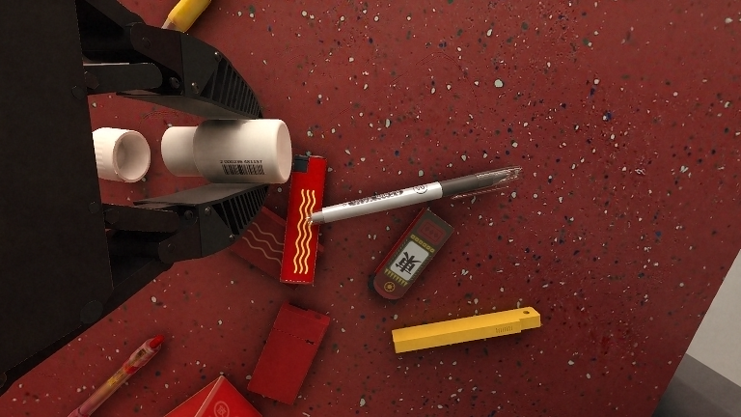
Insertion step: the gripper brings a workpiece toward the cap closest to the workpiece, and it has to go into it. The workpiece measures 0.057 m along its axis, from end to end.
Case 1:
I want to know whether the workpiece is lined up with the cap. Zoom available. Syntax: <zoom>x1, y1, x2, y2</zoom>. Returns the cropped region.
<zoom>20, 0, 390, 370</zoom>
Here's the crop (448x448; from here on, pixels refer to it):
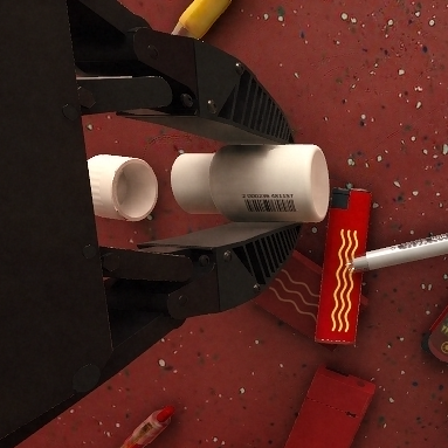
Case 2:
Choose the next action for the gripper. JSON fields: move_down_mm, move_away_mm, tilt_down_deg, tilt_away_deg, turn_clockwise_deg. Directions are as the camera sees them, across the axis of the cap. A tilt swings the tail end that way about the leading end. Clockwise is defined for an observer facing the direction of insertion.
{"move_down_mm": 5.9, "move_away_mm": 16.1, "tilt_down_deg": 7, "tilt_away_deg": 1, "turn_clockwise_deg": 0}
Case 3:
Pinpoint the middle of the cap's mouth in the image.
(136, 190)
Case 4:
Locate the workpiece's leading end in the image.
(190, 184)
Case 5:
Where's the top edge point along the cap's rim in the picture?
(138, 162)
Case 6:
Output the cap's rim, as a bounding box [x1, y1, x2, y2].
[114, 162, 155, 217]
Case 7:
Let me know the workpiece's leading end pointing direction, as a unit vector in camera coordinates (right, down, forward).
[-1.00, 0.00, -0.01]
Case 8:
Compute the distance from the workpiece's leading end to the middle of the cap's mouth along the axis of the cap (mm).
34.7
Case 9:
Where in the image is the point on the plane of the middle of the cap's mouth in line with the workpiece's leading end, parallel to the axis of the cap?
(110, 173)
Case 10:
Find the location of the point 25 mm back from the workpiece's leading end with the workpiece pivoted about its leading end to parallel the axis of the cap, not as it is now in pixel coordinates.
(248, 191)
